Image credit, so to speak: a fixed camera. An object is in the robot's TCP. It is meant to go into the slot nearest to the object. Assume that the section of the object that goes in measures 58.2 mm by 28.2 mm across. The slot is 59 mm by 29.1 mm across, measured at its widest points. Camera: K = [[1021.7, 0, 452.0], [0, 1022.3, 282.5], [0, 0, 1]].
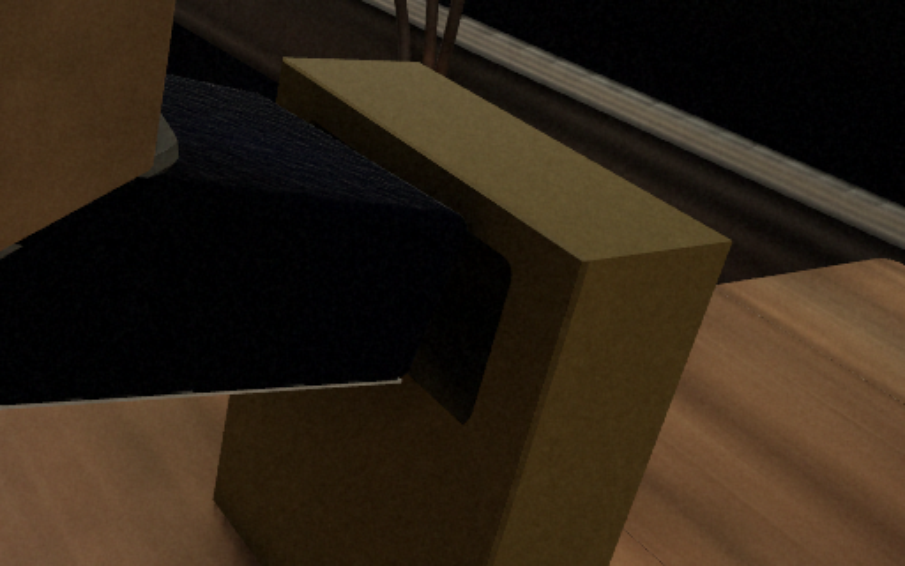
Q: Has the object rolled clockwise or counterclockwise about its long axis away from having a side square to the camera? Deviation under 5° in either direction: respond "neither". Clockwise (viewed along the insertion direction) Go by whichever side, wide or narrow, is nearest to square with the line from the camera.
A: clockwise
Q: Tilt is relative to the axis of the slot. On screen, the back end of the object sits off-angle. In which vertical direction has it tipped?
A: Up
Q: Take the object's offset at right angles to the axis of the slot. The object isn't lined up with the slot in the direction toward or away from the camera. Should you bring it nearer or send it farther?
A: Nearer
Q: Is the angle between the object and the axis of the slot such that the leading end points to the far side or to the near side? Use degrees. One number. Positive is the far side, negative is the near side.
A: 10
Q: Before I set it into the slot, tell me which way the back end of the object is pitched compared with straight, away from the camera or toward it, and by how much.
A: Toward the camera by 10°
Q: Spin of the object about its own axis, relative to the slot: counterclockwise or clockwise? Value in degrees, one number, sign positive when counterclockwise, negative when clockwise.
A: 1
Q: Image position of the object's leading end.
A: (332, 225)
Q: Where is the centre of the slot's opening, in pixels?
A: (381, 261)
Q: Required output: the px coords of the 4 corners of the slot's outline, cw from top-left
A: (307, 115), (515, 264), (468, 430), (282, 258)
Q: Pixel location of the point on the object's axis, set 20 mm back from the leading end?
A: (236, 215)
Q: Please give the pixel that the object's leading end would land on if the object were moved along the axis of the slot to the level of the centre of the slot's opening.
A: (358, 223)
